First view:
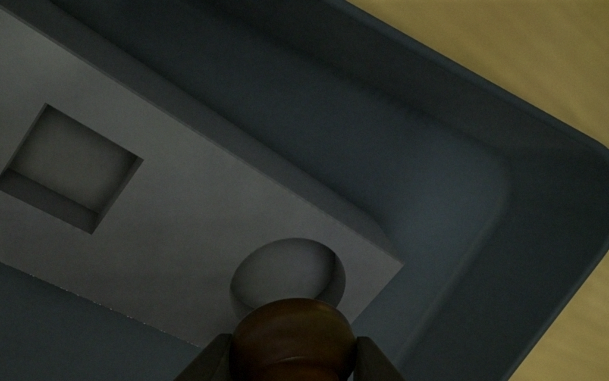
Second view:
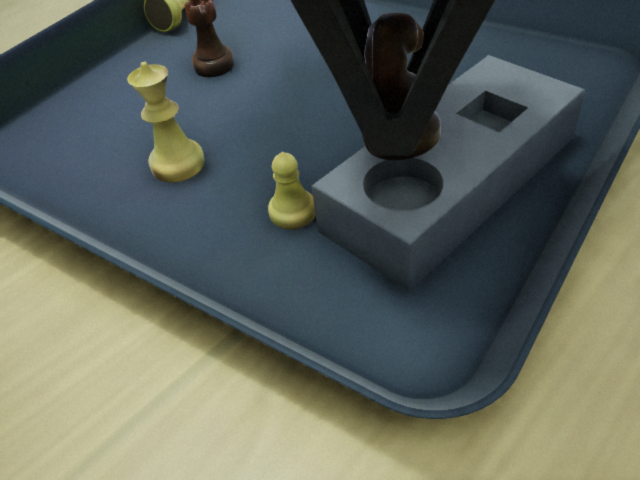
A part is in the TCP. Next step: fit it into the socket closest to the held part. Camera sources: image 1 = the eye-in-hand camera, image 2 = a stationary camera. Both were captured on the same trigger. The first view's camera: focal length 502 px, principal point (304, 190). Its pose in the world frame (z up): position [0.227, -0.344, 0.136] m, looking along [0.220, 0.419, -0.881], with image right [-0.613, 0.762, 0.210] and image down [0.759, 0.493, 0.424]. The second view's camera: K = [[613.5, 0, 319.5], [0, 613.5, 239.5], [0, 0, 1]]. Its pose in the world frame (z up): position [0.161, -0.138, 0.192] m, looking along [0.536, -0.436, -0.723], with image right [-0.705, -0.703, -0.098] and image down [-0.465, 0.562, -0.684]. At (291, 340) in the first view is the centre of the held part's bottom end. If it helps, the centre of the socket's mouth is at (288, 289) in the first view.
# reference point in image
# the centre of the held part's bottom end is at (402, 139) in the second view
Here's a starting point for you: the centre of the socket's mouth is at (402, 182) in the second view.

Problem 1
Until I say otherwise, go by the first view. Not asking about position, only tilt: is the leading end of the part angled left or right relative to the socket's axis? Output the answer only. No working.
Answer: right
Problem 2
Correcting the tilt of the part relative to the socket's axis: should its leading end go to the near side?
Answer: no
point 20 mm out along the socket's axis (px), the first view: (304, 341)
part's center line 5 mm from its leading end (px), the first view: (293, 358)
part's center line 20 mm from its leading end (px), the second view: (395, 91)
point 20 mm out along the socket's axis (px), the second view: (402, 141)
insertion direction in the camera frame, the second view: [0.10, 0.68, 0.72]
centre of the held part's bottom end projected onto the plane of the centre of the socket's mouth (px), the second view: (402, 177)
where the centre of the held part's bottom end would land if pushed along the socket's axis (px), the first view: (277, 290)
